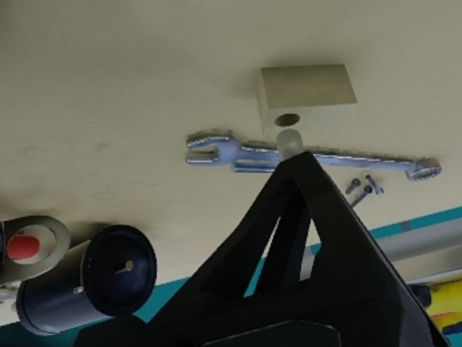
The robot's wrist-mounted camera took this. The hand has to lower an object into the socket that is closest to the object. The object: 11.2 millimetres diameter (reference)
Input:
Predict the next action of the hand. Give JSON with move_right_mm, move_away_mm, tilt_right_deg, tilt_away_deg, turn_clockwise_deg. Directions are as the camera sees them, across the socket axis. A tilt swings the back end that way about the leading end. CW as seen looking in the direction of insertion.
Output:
{"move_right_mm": 1.1, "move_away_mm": 0.3, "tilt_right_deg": 0, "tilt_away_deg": 21, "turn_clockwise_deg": 0}
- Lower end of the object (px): [288, 138]
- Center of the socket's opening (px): [287, 120]
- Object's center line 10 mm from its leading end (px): [292, 154]
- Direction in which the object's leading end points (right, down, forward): [-0.10, -0.56, 0.82]
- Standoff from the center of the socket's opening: 9.1 mm
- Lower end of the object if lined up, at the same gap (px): [291, 138]
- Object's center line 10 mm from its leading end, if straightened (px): [293, 159]
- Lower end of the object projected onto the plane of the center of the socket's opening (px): [284, 120]
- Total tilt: 21°
